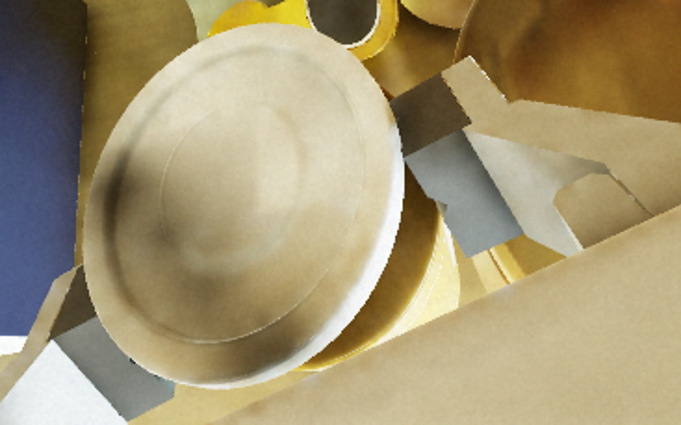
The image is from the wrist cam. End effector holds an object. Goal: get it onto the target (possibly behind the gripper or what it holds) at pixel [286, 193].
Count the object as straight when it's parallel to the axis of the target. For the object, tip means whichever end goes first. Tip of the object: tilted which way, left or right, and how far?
11° to the right
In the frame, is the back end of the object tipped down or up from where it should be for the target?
up
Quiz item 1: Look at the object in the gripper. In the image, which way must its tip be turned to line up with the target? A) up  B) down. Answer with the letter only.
A
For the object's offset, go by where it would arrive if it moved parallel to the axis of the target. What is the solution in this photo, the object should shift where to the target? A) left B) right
B
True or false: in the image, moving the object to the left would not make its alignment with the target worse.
False
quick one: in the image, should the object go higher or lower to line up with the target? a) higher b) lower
a
